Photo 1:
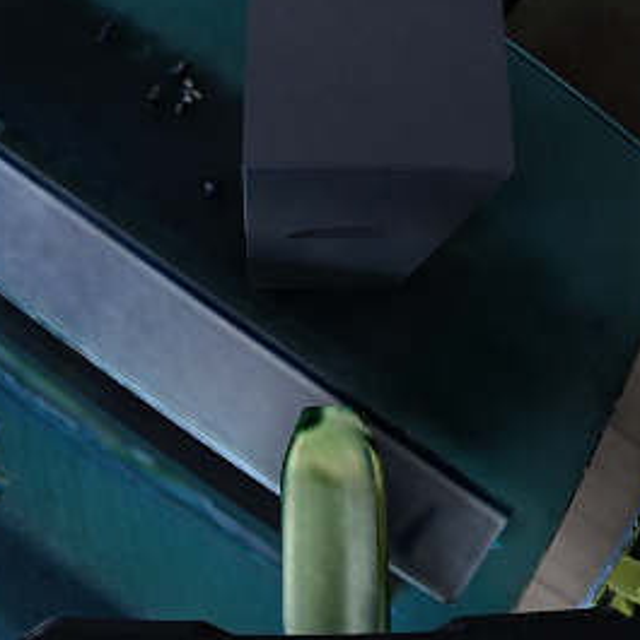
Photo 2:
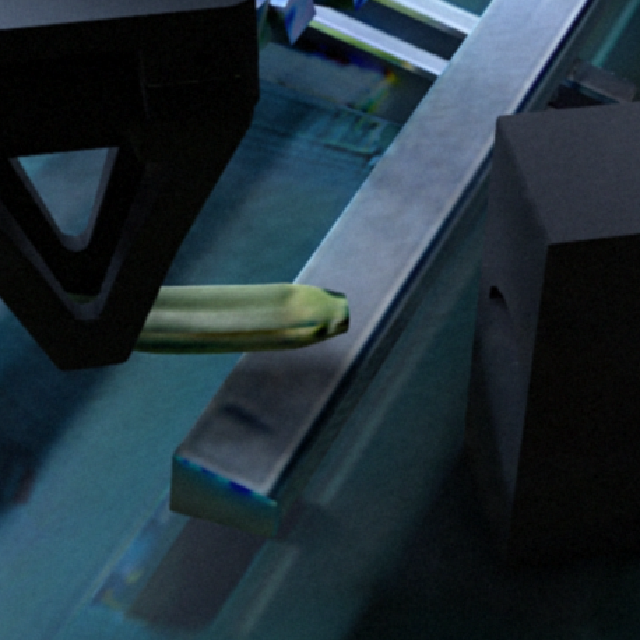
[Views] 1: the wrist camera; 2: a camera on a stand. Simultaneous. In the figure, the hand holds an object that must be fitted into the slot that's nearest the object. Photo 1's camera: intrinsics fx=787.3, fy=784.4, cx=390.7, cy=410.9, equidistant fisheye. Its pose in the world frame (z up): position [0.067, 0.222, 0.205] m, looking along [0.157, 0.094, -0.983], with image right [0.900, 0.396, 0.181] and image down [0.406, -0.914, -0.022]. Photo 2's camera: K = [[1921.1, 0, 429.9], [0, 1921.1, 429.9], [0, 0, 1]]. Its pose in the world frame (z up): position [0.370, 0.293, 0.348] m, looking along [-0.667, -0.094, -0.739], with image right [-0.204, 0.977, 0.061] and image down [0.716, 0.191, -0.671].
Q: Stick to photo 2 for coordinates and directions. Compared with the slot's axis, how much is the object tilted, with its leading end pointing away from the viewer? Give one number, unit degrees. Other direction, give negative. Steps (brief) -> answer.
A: If it were straight, the object would be seen about 81° from end-on
It's seen about 78° from end-on
Its back end leans 81 - 78 = 3° toward the viewer, so its leading end points away from the viewer
Answer: 3
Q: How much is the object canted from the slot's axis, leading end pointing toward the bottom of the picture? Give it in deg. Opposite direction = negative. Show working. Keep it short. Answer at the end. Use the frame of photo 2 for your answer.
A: Leading end at (347, 308)
30 mm back along its center line: (208, 314)
If it were straight, that would be at (208, 325)
The difference has a component of 10.4 px toward the top of the picture
At about 4.74 px/mm, that's 10.4 / 4.74 = 2.2 mm
Its back end leans asin(2.2 / 30) = 4° that way, so its leading end points toward the bottom of the picture
Answer: 4
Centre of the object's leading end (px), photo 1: (332, 406)
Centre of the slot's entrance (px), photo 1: (349, 232)
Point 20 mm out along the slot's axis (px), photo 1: (351, 333)
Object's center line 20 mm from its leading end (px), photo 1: (333, 514)
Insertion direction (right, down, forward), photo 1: [-0.02, -1.00, 0.02]
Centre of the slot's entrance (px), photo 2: (504, 319)
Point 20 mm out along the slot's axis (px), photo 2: (415, 330)
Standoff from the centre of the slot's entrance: 34.3 mm
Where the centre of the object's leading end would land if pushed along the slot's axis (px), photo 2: (501, 290)
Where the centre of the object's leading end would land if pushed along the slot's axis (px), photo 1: (329, 226)
